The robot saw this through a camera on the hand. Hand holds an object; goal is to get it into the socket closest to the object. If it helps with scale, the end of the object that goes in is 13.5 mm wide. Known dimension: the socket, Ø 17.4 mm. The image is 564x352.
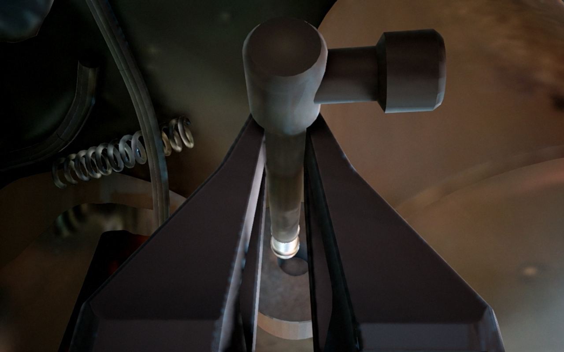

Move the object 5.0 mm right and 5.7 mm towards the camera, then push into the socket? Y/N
No. Tilt the object's rear end 6° away from the camera, pivoting on its leading end. Then make that move, and push it straight in.

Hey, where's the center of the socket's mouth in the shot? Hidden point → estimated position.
x=295, y=258

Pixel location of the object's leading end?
x=285, y=246

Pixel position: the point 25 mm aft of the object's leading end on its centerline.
x=285, y=232

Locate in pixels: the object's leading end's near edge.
x=284, y=259

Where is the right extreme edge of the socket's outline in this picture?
x=313, y=258

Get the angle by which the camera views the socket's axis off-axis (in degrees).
18

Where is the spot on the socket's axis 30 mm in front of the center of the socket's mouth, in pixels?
x=296, y=236

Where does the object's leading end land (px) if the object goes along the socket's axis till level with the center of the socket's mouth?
x=285, y=246
